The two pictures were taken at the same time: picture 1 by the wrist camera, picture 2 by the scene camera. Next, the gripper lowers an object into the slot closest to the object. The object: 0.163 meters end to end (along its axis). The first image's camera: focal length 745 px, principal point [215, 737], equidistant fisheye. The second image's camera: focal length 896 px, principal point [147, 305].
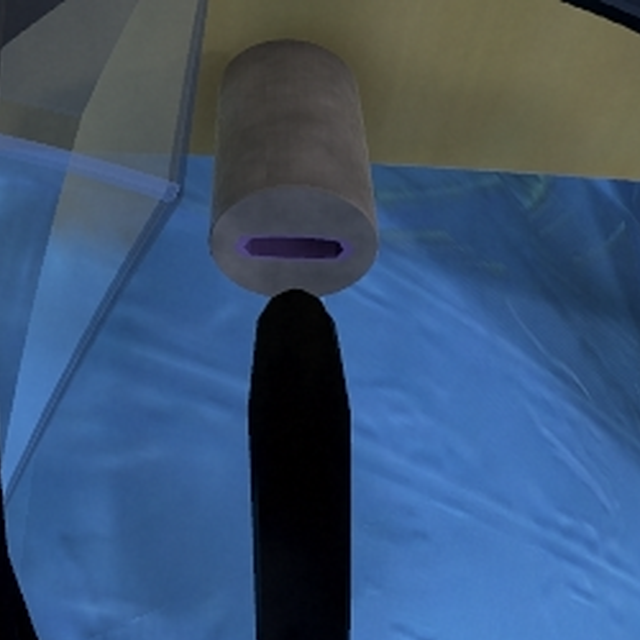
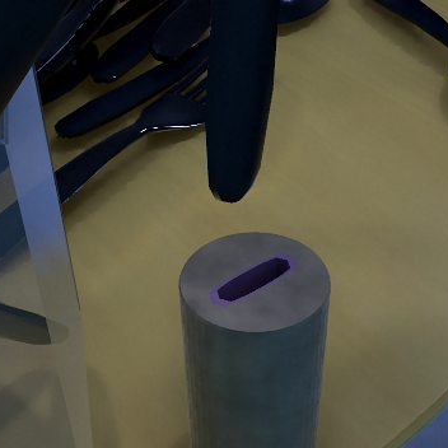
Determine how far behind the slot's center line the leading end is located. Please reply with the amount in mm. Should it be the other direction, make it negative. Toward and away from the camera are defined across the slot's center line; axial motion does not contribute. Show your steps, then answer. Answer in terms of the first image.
The first image: leading end at [296, 294], slot at [294, 247]
The second image: leading end at [233, 197], slot at [254, 279]
Let g be the gap along the axis, d the offset away from the first image's camera, and s the offset to the right in the first image
s ≈ 0.1 mm
In the first image it looks 7.2 mm out along the axis: 0.7 g + 0.71 d = 7.2
In the second image it looks 14.4 mm out along the axis: 0.74 g - 0.49 d + 0.46 s = 14.4
Solving: g = 15.8 mm, d = -5.4 mm
Final answer: -5.4
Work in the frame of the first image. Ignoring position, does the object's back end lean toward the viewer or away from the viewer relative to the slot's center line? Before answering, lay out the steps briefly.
Leading end at [296, 294]
30 mm back along its center line: [296, 473]
If it were straight, that would be at [298, 466]
The difference has a component of 7.8 px away from the viewer
At about 3.56 px/mm, that's 7.8 / 3.56 = 2.2 mm
Its back end leans asin(2.2 / 30) = 4° that way, so its leading end points toward the viewer
Final answer: Away
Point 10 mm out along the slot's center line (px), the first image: [295, 290]
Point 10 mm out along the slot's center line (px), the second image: [254, 236]
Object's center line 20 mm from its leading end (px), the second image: [237, 100]
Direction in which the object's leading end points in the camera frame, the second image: [0.04, 0.68, 0.73]
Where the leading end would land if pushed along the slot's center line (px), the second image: [234, 264]
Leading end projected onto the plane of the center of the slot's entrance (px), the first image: [294, 224]
